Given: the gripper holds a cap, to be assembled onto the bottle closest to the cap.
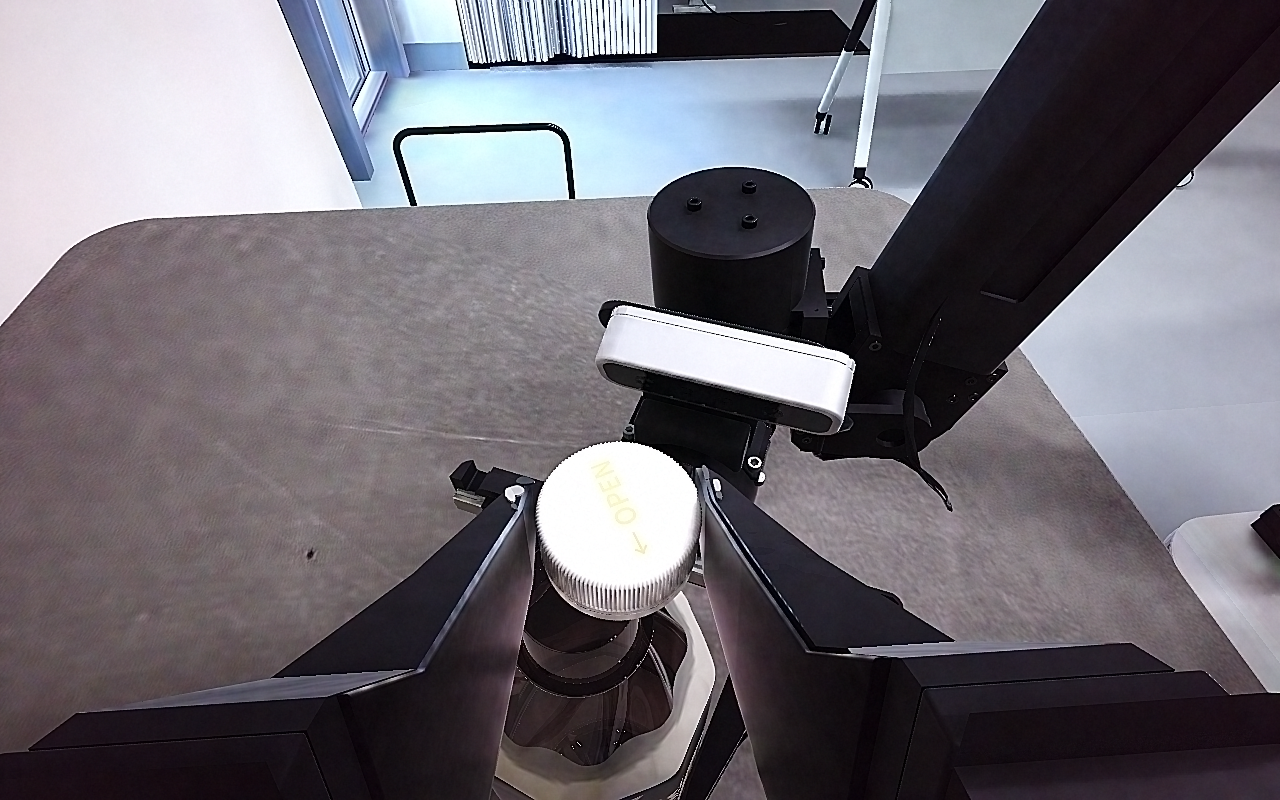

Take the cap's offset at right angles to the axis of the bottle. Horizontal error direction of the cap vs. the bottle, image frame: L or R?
R

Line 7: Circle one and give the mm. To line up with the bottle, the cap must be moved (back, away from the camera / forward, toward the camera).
Forward, toward the camera, 5.7 mm

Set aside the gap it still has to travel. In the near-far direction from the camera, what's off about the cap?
It's too far from the camera.

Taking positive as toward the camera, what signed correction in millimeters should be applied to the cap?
+5.7 mm

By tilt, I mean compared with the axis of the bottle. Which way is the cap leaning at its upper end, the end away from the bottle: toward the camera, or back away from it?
Toward the camera
